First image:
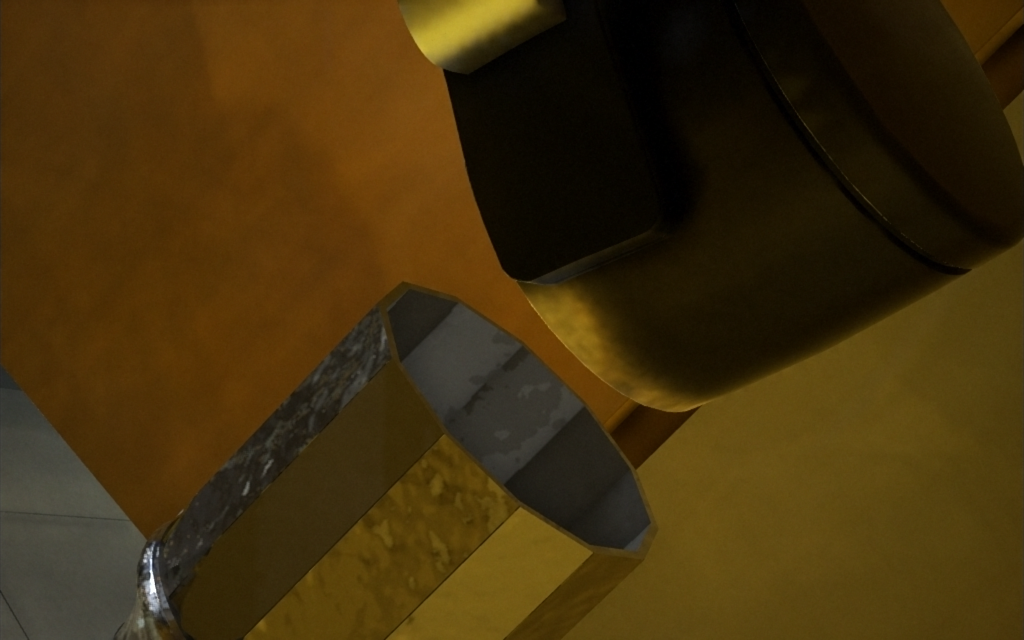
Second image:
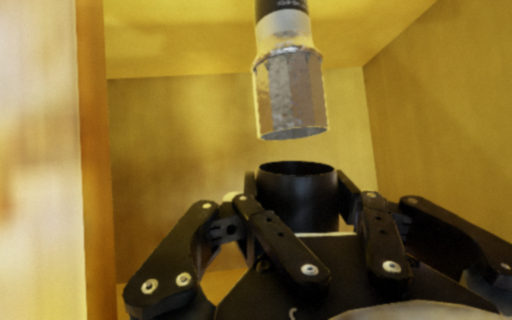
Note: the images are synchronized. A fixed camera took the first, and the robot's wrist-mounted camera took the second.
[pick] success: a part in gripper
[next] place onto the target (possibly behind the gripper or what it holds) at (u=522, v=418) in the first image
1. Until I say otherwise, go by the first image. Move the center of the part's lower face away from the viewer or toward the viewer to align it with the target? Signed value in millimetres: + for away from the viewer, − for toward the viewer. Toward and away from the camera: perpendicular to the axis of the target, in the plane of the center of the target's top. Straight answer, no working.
-1.4
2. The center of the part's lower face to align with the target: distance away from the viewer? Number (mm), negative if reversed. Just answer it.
-1.4
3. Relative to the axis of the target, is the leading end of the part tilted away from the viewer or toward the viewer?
away
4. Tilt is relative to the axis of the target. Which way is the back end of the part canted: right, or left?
It's canted right.
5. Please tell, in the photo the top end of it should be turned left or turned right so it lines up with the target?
left
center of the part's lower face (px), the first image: (588, 245)
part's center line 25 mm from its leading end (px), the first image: (738, 146)
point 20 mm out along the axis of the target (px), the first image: (623, 316)
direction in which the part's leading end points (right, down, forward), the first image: [-0.75, 0.49, 0.45]
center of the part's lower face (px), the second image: (295, 166)
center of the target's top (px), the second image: (292, 134)
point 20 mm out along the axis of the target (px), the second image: (295, 162)
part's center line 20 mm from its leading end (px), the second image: (295, 195)
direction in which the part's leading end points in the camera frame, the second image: [-0.01, -0.98, -0.17]
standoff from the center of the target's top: 23.2 mm
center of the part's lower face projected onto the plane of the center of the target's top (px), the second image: (291, 132)
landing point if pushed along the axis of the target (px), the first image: (472, 364)
